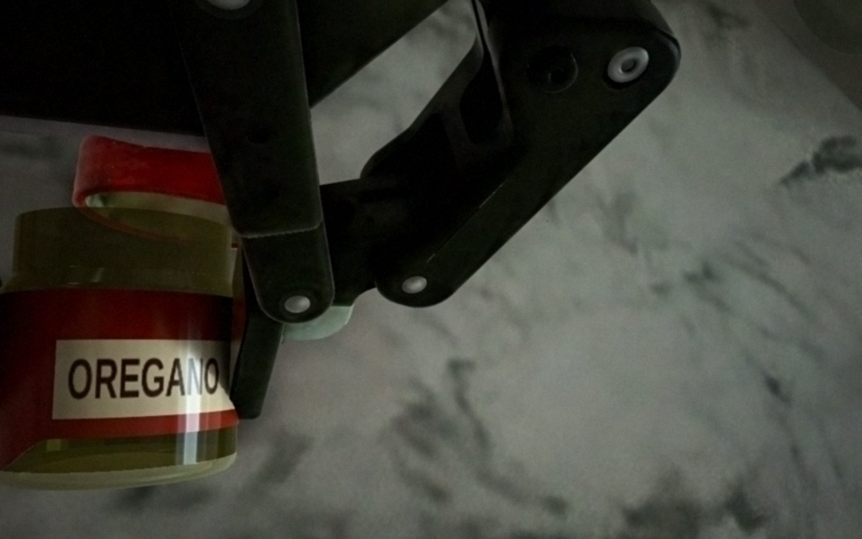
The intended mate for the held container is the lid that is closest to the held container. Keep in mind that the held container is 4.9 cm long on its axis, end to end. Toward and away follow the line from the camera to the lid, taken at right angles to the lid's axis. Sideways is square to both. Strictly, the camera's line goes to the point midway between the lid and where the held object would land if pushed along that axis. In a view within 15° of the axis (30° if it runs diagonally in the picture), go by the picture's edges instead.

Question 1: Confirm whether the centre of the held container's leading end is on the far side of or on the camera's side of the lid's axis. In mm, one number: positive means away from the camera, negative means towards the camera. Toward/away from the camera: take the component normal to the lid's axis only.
-1.2
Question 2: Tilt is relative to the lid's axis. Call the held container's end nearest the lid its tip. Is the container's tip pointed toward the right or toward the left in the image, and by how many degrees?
Toward the left, 7°
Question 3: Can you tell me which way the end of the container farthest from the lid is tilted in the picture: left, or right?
Right
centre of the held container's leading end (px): (129, 227)
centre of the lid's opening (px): (185, 223)
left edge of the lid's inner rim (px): (79, 205)
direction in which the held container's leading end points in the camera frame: [-0.02, -0.99, 0.13]
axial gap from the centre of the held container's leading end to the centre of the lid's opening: 3.3 mm
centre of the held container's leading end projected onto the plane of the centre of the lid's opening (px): (131, 212)
